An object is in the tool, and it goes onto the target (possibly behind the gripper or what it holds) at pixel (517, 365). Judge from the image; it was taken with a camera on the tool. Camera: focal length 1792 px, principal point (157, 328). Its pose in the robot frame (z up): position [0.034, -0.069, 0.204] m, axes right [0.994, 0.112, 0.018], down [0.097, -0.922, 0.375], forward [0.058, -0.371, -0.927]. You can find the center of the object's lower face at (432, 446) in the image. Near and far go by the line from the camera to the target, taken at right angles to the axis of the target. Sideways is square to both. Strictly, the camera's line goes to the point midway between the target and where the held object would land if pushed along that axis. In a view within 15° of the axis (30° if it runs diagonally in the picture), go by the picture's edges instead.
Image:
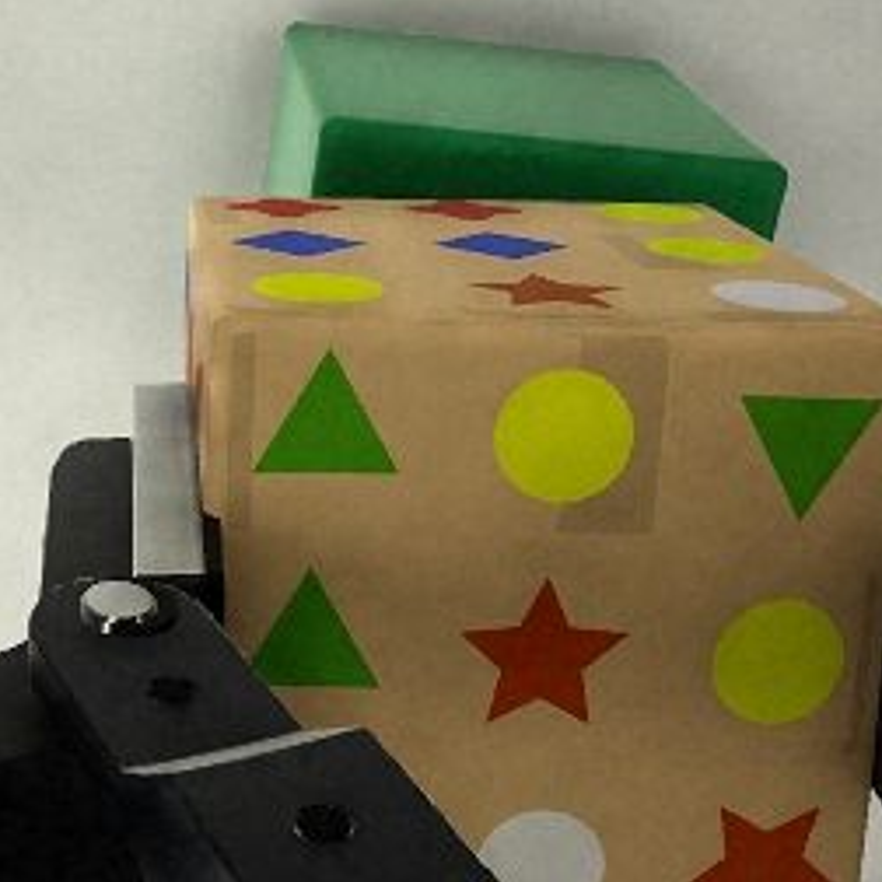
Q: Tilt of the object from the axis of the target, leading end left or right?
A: Left

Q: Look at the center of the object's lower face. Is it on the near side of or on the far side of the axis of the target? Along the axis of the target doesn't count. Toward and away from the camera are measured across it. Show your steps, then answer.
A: Leading end at (432, 446), target at (517, 365)
Gap along the axis ≈ 6.8 mm
Pushed straight on, it lands at (422, 419)
Its miss has a component of 13.2 px to the far side
Scale that way ≈ 8.24 px/mm
Offset = 13.2 / 8.24 = 1.6 mm
Answer: Far side

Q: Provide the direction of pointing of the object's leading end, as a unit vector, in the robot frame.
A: [0.02, -0.14, -0.99]

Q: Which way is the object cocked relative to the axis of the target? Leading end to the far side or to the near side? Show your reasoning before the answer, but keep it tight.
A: Leading end at (432, 446)
50 mm back along its center line: (537, 638)
If it were straight, that would be at (531, 717)
The difference has a component of 67.9 px to the near side
At about 10.58 px/mm, that's 67.9 / 10.58 = 6.4 mm
Its rear end leans asin(6.4 / 50) = 7° that way, so its leading end points to the far side
Answer: Far side

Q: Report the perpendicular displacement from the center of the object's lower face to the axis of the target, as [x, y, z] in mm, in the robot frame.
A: [9.2, 7.5, 0.0]

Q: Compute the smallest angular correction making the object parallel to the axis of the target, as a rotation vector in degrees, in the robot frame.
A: [8, 1, 0]

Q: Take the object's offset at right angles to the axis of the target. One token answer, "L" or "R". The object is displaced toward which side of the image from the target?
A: L

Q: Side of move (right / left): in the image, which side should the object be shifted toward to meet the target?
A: Right

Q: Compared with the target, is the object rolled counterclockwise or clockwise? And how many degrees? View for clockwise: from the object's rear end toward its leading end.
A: Counterclockwise, 5 degrees

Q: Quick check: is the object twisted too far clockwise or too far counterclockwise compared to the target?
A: counterclockwise

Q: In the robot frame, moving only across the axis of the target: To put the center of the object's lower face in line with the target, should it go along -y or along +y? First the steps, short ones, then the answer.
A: Move right ≈ 11.8 mm, along [0.85, 0.52, 0.00]
Move to the far side ≈ -1.6 mm, along [0.52, -0.85, 0.00]
y: 11.8 × 0.52 + -1.6 × -0.85 = 7.5 mm
Answer: +y

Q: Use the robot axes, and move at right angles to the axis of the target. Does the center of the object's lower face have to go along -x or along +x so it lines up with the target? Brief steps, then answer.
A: Move right ≈ 11.8 mm, along [0.85, 0.52, 0.00]
Move to the far side ≈ -1.6 mm, along [0.52, -0.85, 0.00]
x: 11.8 × 0.85 + -1.6 × 0.52 = 9.2 mm
Answer: +x
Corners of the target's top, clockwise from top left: (324, 119), (797, 168), (690, 585), (259, 546)
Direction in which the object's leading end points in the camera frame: [-0.02, -0.24, 0.97]
